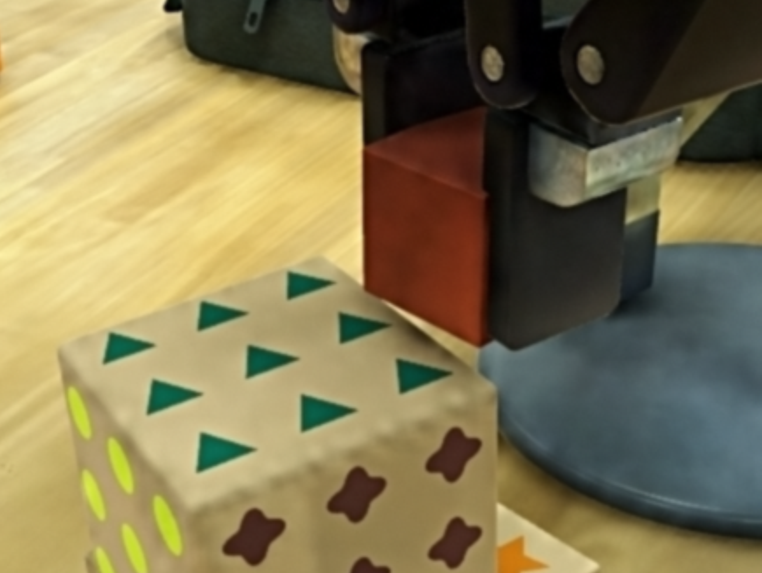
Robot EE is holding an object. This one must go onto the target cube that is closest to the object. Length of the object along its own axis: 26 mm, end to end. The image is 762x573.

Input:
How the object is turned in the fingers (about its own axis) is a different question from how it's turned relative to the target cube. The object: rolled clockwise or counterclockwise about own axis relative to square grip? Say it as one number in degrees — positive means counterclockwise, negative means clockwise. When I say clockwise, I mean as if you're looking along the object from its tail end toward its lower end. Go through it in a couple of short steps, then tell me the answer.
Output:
Across its lower end, its midline runs from (415, 265) to (533, 320)
Square in the fingers, that would run from (426, 260) to (522, 325)
So it's rolled about 11° counterclockwise
Final answer: 11
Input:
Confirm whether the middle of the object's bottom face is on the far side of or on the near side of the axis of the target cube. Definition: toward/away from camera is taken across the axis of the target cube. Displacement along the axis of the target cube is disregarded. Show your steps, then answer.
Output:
Lower end at (472, 291), target cube at (265, 360)
Gap along the axis ≈ 6.8 mm
Pushed straight on, it lands at (472, 327)
Its miss has a component of 24.1 px to the far side
Scale that way ≈ 3.3 px/mm
Offset = 24.1 / 3.3 = 7.3 mm
Final answer: Far side
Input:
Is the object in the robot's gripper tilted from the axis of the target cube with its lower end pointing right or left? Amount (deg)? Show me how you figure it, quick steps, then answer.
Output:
Lower end at (472, 291)
20 mm back along its center line: (476, 179)
If it were straight, that would be at (471, 180)
The difference has a component of 4.3 px right
At about 6.58 px/mm, that's 4.3 / 6.58 = 0.7 mm
Its tail end leans asin(0.7 / 20) = 2° that way, so its lower end points left
Final answer: 2° left
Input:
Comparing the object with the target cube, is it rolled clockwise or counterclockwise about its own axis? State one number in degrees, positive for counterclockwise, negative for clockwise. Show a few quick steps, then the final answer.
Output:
Across its lower end, its midline runs from (415, 265) to (533, 320)
Matched to the target cube, that would run from (427, 260) to (521, 326)
So it's rolled about 12° counterclockwise
Final answer: 12
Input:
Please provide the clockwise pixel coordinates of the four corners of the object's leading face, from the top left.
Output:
(361, 291), (466, 240), (585, 292), (479, 351)
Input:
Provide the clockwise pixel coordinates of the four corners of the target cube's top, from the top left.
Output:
(54, 339), (322, 250), (500, 383), (190, 505)
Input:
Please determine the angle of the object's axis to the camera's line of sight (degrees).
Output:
60
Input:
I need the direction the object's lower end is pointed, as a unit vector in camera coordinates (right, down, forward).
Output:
[0.07, 0.87, 0.49]
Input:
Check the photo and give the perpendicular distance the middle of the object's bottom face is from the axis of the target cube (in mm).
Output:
34.5
